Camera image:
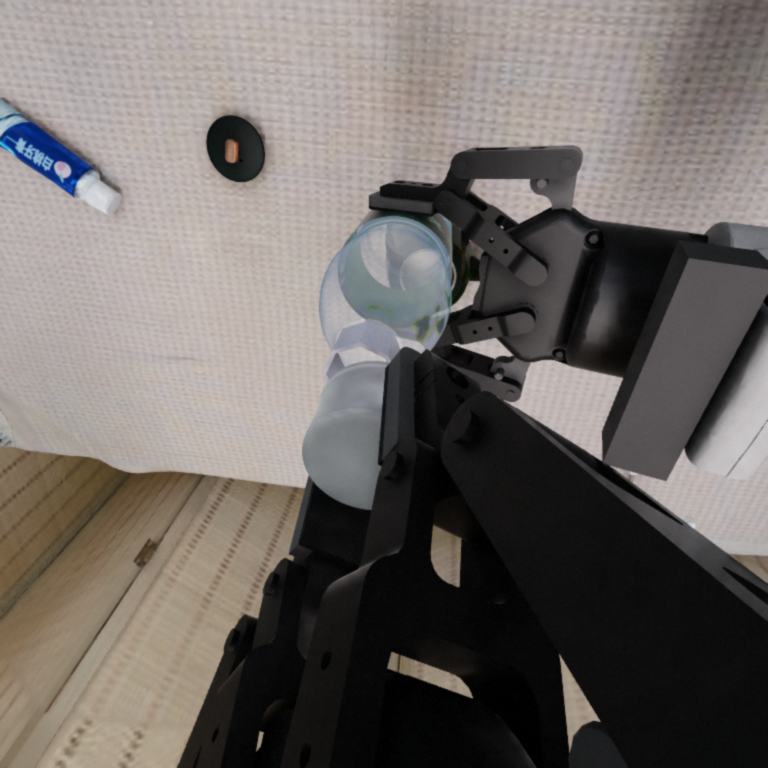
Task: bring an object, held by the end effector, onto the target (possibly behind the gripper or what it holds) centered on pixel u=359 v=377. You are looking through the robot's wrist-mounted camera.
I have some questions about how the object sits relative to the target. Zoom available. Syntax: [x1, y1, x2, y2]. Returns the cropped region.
[260, 240, 570, 550]
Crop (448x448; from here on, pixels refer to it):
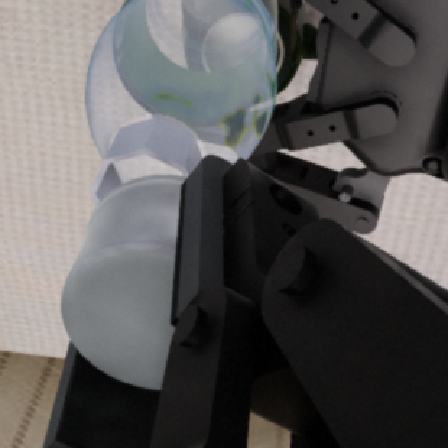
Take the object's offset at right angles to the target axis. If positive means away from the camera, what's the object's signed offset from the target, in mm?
-11 mm
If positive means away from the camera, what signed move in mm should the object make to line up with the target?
+11 mm
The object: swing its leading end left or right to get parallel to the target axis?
Left
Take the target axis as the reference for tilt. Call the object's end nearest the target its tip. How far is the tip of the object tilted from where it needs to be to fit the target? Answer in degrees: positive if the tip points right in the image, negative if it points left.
+2°
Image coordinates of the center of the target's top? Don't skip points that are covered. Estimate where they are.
(144, 198)
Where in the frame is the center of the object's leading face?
(172, 250)
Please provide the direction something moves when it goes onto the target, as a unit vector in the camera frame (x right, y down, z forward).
[0.12, -0.54, 0.84]
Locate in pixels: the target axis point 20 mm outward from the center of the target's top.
(128, 246)
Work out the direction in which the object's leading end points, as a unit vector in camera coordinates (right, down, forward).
[0.16, -0.53, 0.83]
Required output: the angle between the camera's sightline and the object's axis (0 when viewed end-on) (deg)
37°
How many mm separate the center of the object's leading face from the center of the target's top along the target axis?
32 mm
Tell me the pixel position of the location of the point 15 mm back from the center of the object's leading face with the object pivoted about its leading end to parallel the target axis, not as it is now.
(161, 301)
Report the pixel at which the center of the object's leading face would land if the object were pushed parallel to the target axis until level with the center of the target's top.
(190, 171)
